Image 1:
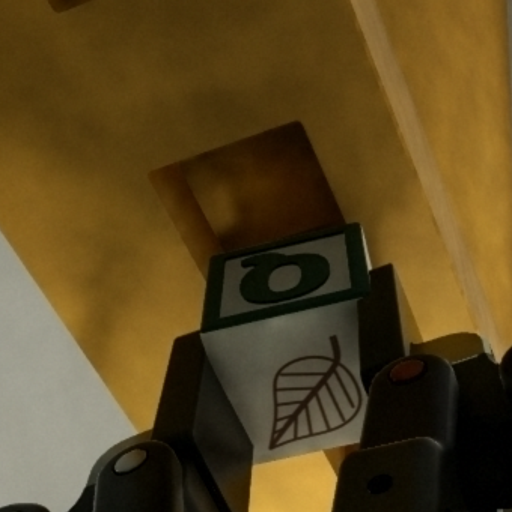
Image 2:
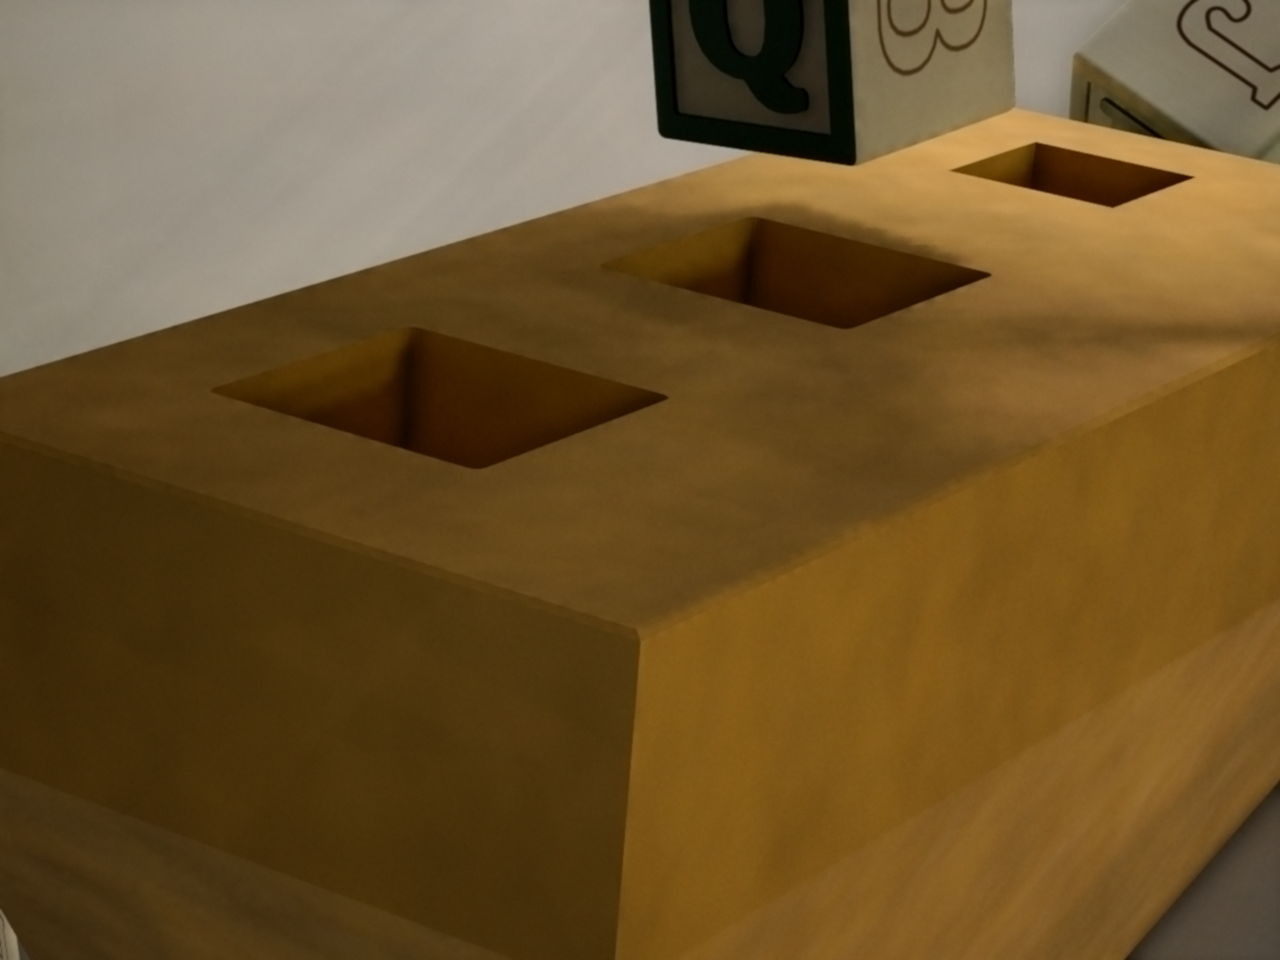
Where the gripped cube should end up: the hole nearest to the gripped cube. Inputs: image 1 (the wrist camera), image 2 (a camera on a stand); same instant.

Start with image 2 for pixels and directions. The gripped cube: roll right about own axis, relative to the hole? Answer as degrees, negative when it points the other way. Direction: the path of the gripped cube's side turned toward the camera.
-8
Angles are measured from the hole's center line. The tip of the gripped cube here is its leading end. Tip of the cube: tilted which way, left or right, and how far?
8° to the right
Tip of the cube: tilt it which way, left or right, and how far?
8° to the left
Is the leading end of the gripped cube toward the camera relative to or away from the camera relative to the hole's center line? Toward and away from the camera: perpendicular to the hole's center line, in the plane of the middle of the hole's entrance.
Away
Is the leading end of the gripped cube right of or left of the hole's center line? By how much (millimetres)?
Right, 3.0 mm
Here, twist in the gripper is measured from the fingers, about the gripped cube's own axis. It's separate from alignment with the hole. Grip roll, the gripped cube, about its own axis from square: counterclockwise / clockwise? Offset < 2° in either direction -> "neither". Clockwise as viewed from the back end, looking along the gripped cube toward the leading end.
Clockwise
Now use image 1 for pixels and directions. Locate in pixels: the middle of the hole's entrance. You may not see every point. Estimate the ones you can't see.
(255, 215)
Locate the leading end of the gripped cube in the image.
(302, 303)
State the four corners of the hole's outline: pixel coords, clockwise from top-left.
(144, 173), (299, 118), (361, 256), (216, 301)
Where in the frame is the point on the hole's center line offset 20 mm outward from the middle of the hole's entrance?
(245, 270)
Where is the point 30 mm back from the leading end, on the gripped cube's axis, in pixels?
(305, 385)
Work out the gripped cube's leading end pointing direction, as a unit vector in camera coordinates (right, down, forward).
[-0.05, -0.50, 0.86]
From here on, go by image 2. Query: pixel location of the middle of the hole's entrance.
(796, 270)
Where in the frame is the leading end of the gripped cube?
(837, 125)
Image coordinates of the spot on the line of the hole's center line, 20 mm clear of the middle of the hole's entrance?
(812, 98)
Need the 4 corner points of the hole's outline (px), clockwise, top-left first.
(593, 266), (751, 215), (995, 274), (847, 330)
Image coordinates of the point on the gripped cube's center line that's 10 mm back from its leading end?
(832, 41)
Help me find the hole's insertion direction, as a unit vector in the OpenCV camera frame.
[-0.08, 0.94, 0.32]
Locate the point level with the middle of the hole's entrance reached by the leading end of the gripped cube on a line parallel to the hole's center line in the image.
(826, 238)
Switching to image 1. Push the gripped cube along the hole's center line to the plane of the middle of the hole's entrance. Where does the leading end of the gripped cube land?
(306, 265)
